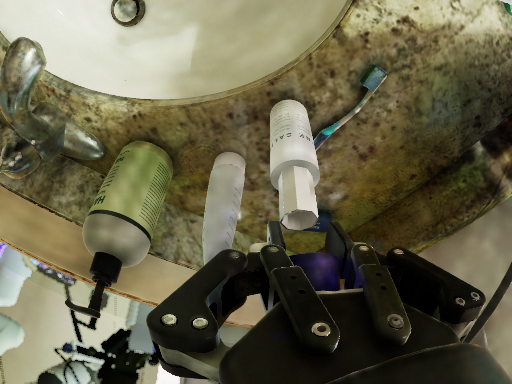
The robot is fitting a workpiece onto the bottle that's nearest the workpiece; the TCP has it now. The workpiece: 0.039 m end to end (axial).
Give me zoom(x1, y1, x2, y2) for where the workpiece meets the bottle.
zoom(270, 200, 390, 320)
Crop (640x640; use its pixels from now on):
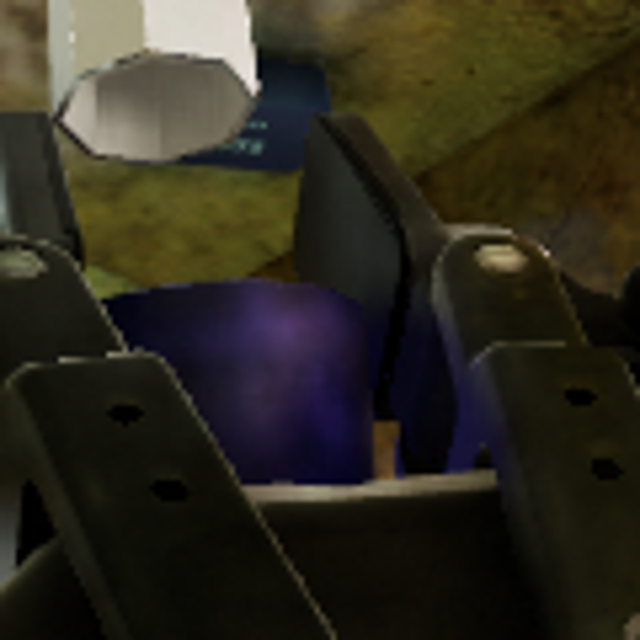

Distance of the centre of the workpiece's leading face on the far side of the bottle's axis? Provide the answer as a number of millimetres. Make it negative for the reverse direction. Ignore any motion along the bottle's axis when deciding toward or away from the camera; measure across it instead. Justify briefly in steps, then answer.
Leading end at [205, 328], bottle at [156, 111]
Gap along the axis ≈ 23.2 mm
Pushed straight on, it lands at [191, 153]
Its miss has a component of 45.4 px away from the camera
Scale that way ≈ 4.76 px/mm
Offset = 45.4 / 4.76 = 9.5 mm
So: 9.5

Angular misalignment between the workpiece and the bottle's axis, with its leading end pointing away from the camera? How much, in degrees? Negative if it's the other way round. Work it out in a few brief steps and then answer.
Leading end at [205, 328]
10 mm back along its center line: [210, 415]
If it were straight, that would be at [212, 411]
The difference has a component of 5.8 px away from the camera
At about 3.46 px/mm, that's 5.8 / 3.46 = 1.7 mm
Its tail end leans asin(1.7 / 10) = 10° that way, so its leading end points toward the camera
So: -10
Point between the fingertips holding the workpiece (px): [172, 179]
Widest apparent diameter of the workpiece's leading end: 319 px
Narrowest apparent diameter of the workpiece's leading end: 87 px
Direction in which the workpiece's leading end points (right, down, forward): [0.02, -0.85, 0.52]
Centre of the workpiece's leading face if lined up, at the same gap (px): [169, 292]
